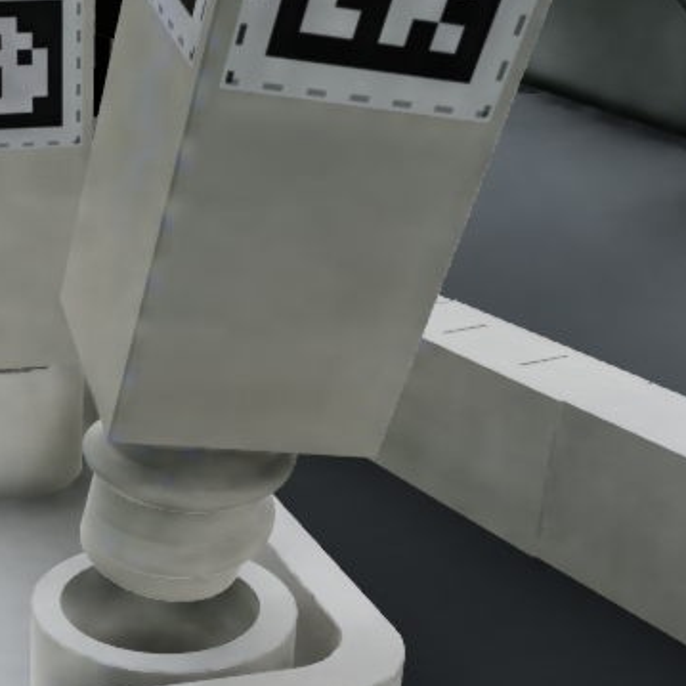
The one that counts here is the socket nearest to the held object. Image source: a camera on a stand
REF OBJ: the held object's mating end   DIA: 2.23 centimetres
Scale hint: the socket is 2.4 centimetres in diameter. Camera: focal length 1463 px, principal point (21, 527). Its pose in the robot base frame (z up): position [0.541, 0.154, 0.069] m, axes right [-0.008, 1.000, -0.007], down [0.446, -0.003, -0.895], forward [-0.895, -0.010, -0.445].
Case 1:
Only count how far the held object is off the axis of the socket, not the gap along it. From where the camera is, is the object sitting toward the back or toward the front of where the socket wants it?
back
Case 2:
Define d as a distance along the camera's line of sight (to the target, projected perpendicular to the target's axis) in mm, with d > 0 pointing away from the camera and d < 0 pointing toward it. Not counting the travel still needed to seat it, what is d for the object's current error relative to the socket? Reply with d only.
2
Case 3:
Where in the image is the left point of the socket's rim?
(60, 596)
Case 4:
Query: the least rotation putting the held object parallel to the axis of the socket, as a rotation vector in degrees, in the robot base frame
[10, -10, 0]
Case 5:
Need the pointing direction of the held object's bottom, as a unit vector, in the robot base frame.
[-0.18, -0.18, -0.97]
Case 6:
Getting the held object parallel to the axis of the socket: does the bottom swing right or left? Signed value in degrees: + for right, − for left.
11
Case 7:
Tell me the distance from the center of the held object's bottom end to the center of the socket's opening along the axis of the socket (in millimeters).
6 mm
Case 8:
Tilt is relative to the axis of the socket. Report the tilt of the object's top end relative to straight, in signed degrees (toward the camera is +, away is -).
+10°
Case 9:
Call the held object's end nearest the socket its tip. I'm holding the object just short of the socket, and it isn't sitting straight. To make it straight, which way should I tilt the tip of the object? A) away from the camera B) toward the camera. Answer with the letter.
B
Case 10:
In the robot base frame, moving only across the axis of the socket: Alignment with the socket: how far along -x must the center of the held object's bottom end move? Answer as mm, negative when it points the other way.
-2
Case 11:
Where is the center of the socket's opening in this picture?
(159, 601)
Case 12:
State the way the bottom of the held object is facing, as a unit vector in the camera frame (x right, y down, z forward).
[-0.17, 0.79, 0.59]
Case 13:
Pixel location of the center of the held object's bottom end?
(158, 552)
